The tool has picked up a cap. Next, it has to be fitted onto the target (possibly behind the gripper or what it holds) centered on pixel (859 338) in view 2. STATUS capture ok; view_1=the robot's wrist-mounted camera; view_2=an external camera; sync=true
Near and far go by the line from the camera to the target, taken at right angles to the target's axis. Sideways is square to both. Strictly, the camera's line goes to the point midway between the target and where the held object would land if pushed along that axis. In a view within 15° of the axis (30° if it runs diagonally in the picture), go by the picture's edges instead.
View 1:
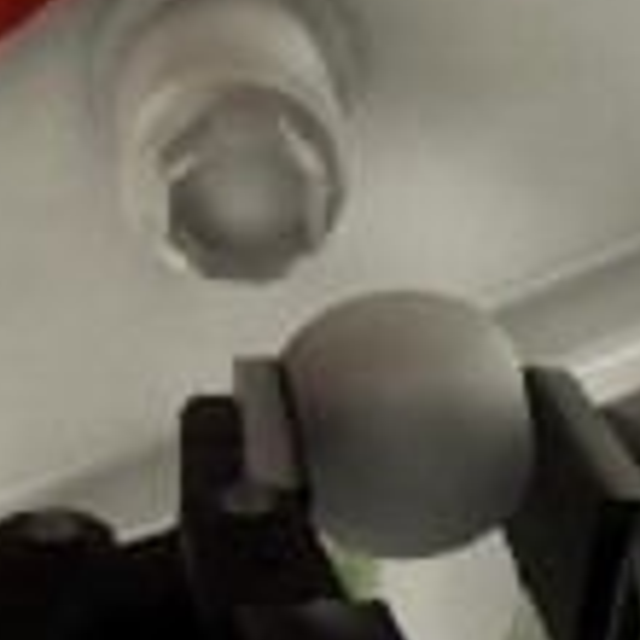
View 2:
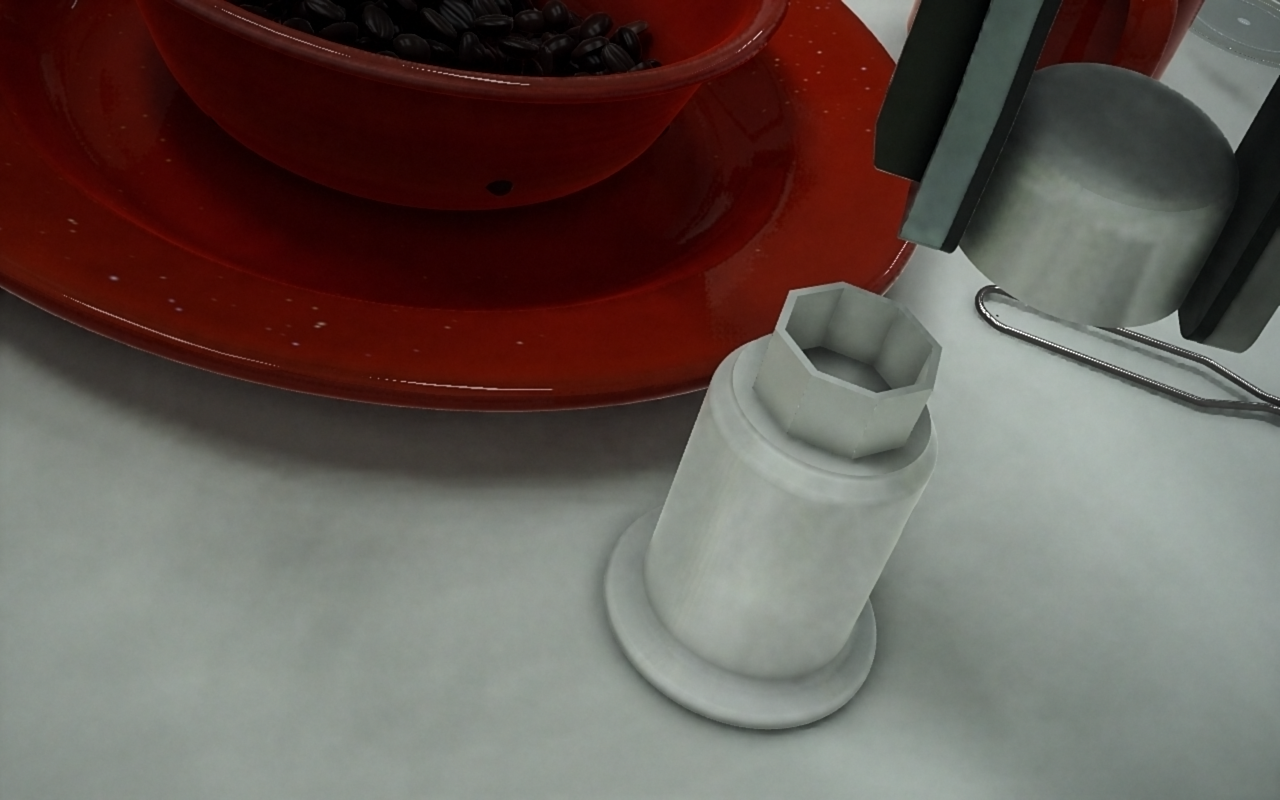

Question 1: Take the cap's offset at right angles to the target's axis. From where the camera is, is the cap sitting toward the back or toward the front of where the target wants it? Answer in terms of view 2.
front
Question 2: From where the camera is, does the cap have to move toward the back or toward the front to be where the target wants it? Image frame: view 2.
back
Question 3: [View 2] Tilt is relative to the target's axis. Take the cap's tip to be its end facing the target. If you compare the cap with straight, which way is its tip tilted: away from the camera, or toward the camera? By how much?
Away from the camera, 7 degrees
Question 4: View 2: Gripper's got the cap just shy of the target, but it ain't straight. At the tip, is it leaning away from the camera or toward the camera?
Away
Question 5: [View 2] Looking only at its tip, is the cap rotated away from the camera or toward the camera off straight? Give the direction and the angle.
Away from the camera, 7°
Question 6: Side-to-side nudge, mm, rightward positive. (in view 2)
-19.0 mm
